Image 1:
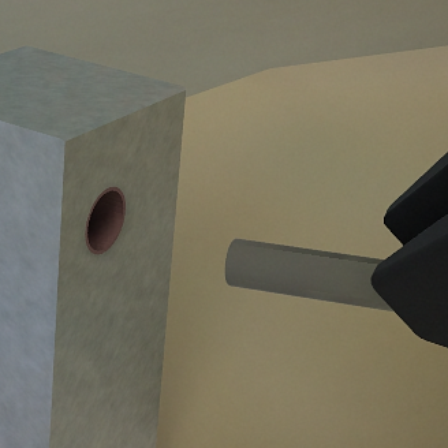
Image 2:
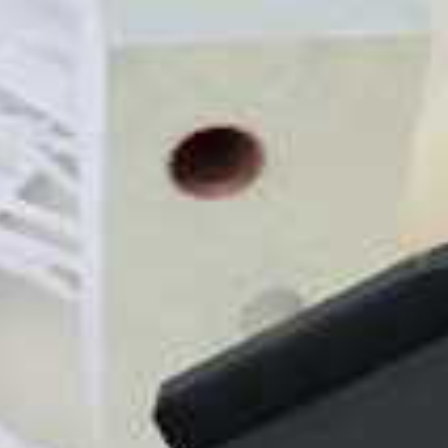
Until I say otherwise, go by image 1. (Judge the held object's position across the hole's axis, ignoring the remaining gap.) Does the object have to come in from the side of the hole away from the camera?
Yes
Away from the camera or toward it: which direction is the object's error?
Away from the camera.
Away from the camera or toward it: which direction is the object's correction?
Toward the camera.
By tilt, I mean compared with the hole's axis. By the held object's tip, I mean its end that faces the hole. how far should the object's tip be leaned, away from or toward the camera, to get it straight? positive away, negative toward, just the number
+9°
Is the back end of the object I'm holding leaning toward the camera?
No.
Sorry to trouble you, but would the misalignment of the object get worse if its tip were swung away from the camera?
No
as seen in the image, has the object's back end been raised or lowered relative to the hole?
it's been raised.
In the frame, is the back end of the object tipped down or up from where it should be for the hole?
up
